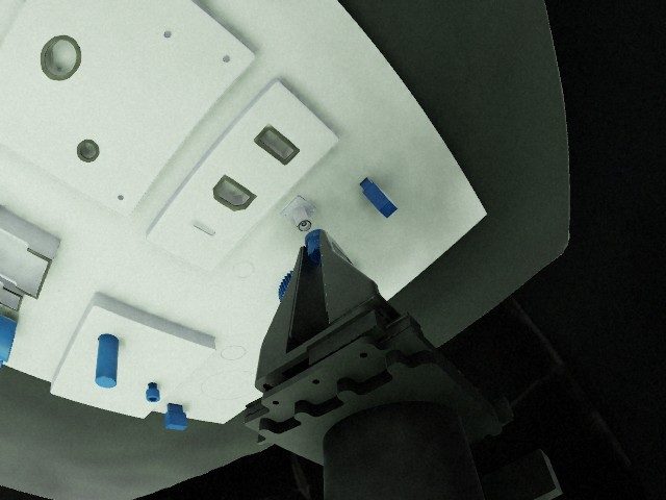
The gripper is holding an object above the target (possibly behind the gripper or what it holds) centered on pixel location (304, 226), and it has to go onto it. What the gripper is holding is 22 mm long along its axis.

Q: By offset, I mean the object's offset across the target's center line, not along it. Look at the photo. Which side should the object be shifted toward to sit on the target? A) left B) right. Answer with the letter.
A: A
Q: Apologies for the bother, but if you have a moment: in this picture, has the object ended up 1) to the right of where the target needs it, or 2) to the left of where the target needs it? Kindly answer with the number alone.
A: 1
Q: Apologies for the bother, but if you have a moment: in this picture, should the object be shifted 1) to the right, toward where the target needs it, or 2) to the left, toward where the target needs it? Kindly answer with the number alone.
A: 2
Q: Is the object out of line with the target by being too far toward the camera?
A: No
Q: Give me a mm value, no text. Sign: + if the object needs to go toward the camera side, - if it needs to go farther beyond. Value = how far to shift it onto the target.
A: 3.0
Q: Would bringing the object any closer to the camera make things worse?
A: No
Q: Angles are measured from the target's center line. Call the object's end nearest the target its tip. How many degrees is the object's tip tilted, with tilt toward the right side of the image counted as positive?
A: 7°
